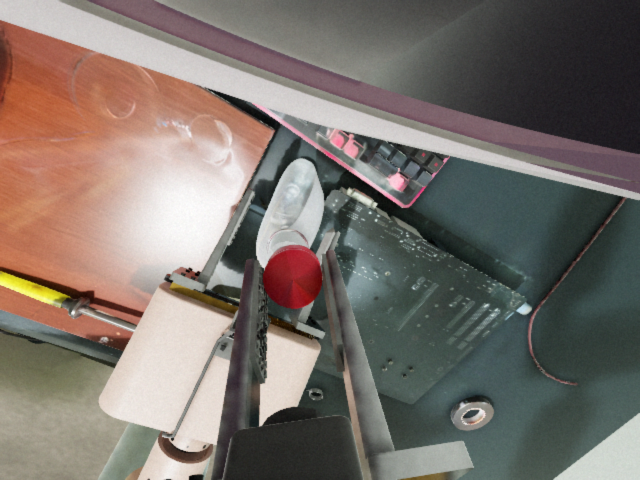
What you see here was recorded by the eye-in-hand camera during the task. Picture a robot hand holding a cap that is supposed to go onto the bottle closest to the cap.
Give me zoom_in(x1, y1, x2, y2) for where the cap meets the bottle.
zoom_in(230, 210, 350, 330)
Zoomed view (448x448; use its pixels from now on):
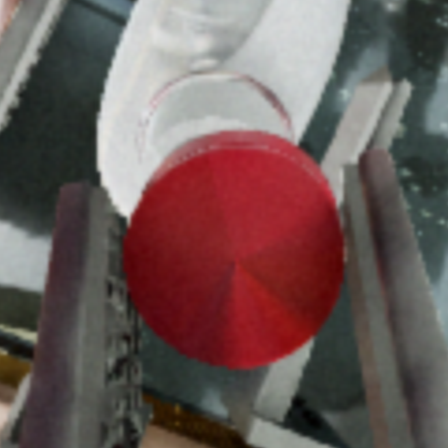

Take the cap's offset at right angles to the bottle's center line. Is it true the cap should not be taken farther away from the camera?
No

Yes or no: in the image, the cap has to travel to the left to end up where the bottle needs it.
Yes

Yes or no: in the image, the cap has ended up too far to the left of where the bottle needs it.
No

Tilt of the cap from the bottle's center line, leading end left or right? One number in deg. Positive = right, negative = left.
1

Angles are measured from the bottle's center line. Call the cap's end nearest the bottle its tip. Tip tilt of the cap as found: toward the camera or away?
As found, the tip is tilted 16° away from the camera.

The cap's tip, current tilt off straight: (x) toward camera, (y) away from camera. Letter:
y
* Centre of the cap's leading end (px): [239, 231]
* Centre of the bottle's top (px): [213, 185]
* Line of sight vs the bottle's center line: 26°
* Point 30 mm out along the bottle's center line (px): [206, 277]
